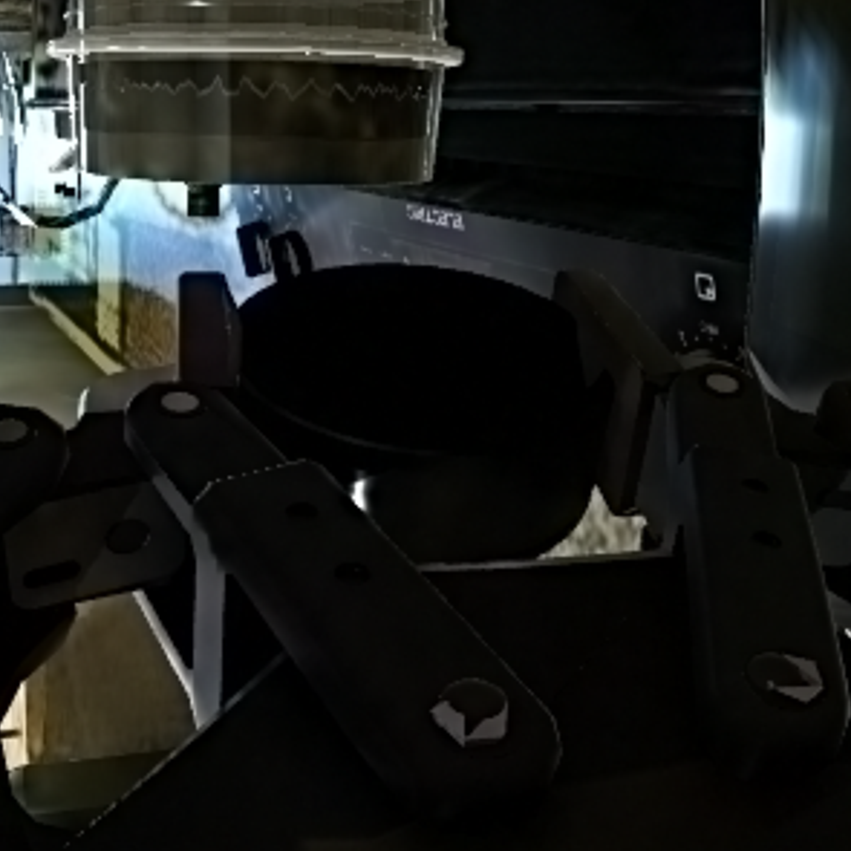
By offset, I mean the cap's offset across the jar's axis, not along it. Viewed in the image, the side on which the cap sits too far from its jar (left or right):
Right

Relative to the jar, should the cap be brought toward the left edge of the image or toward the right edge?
It should be brought toward the left edge.

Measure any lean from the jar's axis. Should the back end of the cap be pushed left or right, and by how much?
Right, 1.8°

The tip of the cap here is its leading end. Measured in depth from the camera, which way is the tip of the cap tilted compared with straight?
Toward the camera

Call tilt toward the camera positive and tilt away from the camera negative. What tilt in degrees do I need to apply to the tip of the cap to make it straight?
-16.1°

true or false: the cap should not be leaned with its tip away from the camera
false
